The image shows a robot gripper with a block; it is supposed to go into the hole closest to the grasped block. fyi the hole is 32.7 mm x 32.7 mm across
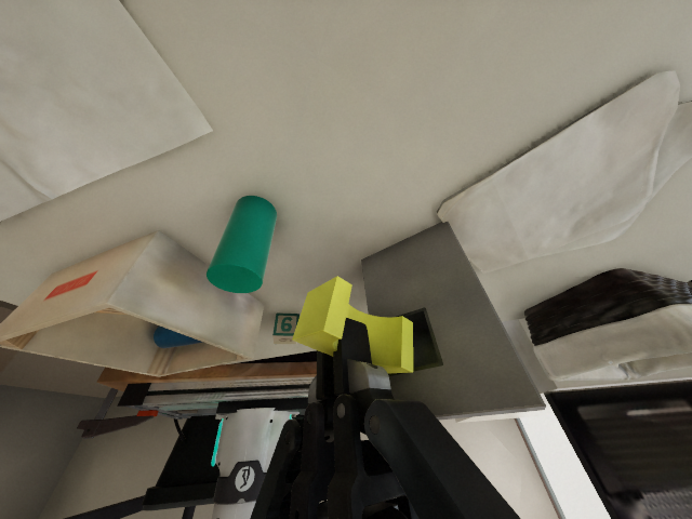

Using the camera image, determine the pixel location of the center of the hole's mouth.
[406, 341]
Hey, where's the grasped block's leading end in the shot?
[393, 348]
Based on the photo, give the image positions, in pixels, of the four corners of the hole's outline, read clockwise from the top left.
[380, 324], [423, 310], [439, 362], [388, 372]
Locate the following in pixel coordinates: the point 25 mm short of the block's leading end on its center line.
[364, 333]
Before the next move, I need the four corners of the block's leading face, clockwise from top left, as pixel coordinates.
[378, 329], [412, 321], [413, 372], [374, 374]
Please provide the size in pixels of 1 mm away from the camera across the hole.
1.5
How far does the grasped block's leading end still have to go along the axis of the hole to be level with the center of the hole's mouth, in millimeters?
11 mm
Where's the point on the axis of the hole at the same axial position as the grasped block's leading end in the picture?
[399, 336]
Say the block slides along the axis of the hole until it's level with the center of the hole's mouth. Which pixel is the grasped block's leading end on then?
[401, 352]
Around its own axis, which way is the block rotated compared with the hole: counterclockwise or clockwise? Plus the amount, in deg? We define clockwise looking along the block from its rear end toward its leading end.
11 degrees clockwise
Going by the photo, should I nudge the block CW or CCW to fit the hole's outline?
Nudge it 11° CCW.
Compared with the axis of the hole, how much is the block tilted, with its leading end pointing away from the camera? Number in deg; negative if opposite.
-17
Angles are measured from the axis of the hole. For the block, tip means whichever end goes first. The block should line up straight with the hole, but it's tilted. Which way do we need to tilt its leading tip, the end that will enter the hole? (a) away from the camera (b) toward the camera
a
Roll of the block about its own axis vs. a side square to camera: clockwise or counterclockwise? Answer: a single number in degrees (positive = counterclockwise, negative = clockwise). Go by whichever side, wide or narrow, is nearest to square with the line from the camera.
26
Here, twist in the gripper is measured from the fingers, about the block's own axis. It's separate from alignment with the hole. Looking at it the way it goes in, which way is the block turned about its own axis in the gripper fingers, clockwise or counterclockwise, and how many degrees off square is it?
11° clockwise
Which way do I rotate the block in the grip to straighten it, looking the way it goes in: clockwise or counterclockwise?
counterclockwise
